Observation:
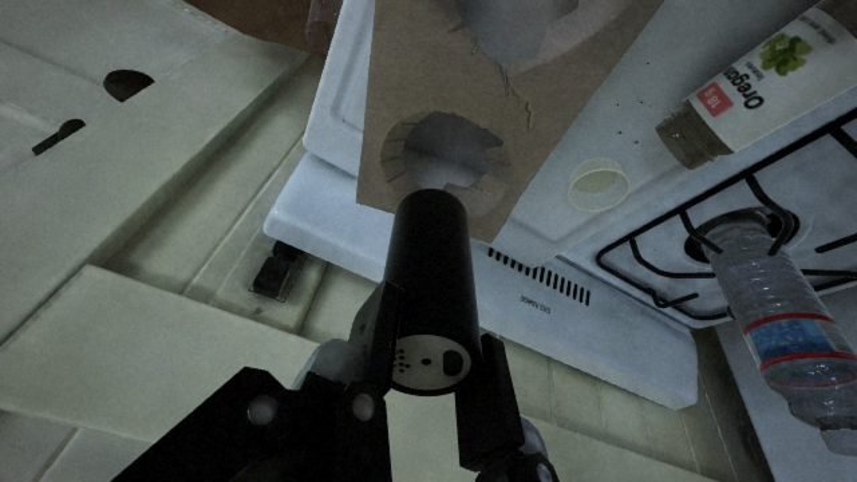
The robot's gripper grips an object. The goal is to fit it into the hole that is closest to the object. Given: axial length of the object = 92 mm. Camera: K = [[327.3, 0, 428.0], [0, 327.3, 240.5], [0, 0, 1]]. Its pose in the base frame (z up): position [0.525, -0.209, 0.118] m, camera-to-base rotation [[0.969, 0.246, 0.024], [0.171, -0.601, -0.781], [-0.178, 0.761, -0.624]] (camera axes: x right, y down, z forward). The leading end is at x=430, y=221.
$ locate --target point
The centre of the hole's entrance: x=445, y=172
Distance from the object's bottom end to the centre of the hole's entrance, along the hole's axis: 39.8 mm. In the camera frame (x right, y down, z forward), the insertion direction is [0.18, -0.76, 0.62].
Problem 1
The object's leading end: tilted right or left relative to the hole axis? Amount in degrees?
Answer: 6° left
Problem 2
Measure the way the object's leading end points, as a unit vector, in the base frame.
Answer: [-0.09, -0.30, -0.95]
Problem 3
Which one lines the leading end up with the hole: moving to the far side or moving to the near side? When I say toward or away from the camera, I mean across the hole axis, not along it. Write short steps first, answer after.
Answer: Leading end at x=430, y=221, hole at x=445, y=172
Gap along the axis ≈ 39.8 mm
Pushed straight in, it lands at x=441, y=175
Its miss has a component of 4.0 px to the far side
Scale that way ≈ 1.25 px/mm
Offset = 4.0 / 1.25 = 3.2 mm
Answer: Near side
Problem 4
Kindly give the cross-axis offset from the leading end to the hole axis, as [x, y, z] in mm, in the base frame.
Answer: [1.5, 3.2, 0.0]
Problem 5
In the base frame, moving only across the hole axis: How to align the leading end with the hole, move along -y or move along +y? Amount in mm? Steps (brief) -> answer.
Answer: Move right ≈ 1.6 mm, along [1.00, 0.03, 0.00]
Move to the far side ≈ -3.1 mm, along [0.03, -1.00, 0.00]
y: 1.6 × 0.03 + -3.1 × -1.0 = 3.1 mm
Answer: 3.1 mm +y
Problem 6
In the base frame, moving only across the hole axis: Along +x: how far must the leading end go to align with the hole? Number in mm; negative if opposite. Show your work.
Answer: Move right ≈ 1.6 mm, along [1.00, 0.03, 0.00]
Move to the far side ≈ -3.1 mm, along [0.03, -1.00, 0.00]
x: 1.6 × 1.0 + -3.1 × 0.03 = 1.5 mm
Answer: 1.5
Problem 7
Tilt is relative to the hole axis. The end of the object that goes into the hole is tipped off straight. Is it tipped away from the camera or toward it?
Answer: away
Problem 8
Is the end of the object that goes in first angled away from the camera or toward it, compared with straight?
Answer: away
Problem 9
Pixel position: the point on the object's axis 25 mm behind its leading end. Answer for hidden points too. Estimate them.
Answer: x=429, y=247
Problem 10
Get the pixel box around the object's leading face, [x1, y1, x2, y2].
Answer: [394, 187, 467, 250]
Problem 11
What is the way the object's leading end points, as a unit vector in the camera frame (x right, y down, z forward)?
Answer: [0.03, -0.56, 0.83]
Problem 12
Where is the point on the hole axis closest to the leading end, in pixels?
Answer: x=434, y=218
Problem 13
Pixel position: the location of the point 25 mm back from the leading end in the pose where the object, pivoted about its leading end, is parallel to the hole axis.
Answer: x=422, y=256
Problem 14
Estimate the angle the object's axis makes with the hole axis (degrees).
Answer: 19
